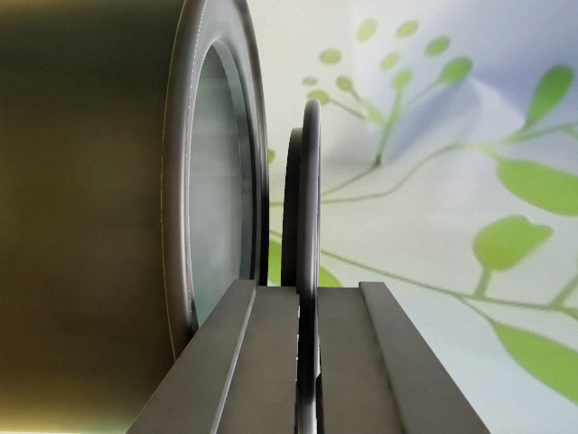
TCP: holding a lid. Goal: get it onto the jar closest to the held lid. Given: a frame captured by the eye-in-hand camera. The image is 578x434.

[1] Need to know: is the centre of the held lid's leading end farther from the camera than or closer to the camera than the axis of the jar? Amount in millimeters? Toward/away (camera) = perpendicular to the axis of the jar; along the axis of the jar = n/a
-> Farther, 12 mm
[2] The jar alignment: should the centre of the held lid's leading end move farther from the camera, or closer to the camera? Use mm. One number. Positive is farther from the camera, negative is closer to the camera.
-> -12
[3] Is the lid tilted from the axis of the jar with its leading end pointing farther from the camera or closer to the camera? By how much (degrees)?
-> 0°
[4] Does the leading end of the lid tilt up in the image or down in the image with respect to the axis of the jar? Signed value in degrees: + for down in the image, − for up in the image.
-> -1
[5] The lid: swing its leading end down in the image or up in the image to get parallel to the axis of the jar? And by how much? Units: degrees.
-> Down, 1°
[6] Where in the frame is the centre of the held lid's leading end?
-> (293, 272)
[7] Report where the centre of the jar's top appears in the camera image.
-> (244, 207)
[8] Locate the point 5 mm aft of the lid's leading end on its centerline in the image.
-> (312, 272)
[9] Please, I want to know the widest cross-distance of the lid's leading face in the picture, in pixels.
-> 298 px
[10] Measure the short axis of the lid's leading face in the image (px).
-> 19 px
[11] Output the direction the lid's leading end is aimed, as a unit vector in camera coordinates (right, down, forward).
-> [-1.00, -0.02, 0.07]
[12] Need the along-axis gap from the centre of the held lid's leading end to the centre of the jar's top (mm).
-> 11 mm
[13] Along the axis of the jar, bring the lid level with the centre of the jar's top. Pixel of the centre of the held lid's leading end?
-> (251, 271)
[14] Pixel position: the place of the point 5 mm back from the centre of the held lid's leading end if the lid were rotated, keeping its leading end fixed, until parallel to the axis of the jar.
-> (312, 272)
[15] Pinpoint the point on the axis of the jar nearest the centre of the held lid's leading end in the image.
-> (289, 207)
